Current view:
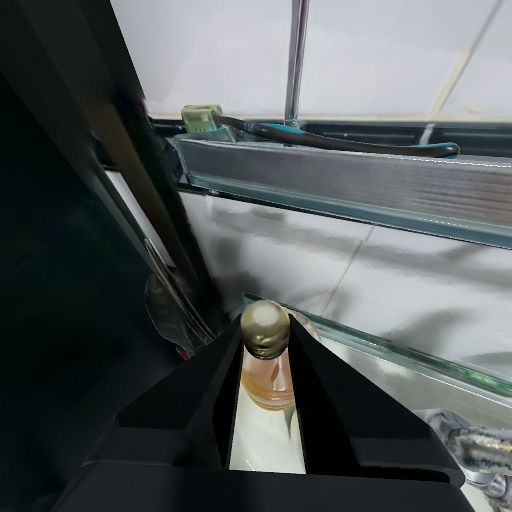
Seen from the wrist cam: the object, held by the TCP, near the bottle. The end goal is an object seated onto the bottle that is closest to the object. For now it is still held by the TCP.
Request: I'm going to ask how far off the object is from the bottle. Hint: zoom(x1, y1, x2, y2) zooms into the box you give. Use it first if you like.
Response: zoom(220, 290, 340, 410)
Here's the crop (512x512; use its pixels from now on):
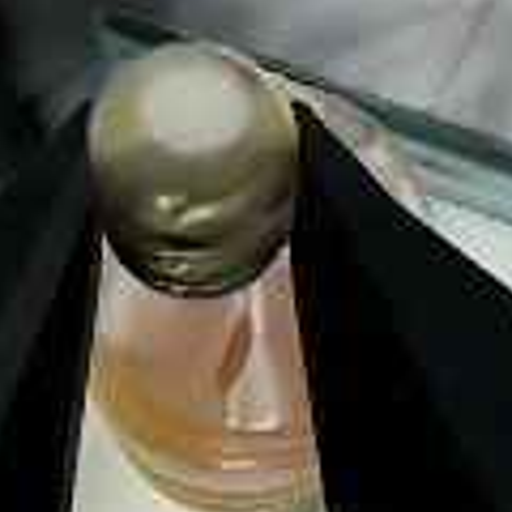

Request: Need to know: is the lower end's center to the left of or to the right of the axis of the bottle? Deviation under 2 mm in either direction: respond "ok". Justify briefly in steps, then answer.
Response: Lower end at [194, 189], bottle at [263, 136]
Gap along the axis ≈ 5.2 mm
Pushed straight on, it lands at [194, 202]
Its miss has a component of 61.3 px left
Scale that way ≈ 6.47 px/mm
Offset = 61.3 / 6.47 = 9.5 mm
=> Left

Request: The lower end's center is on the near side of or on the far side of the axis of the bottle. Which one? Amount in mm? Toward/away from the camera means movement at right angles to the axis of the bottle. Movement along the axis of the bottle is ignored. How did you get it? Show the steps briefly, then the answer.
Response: Lower end at [194, 189], bottle at [263, 136]
Gap along the axis ≈ 5.2 mm
Pushed straight on, it lands at [194, 202]
Its miss has a component of 76.7 px to the near side
Scale that way ≈ 6.45 px/mm
Offset = 76.7 / 6.45 = 11.9 mm
=> 11.9 mm to the near side

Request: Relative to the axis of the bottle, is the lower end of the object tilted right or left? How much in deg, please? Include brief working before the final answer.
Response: Lower end at [194, 189]
10 mm back along its center line: [194, 161]
If it were straight, that would be at [195, 162]
The difference has a component of 0.7 px left
At about 7.34 px/mm, that's 0.7 / 7.34 = 0.1 mm
Its top leans asin(0.1 / 10) = 1° that way, so its lower end points right
=> 1° right

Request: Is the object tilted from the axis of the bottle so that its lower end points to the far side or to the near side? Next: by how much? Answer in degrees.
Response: 1° to the near side
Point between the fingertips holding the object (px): [193, 131]
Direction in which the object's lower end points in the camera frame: [0.04, 0.71, 0.70]
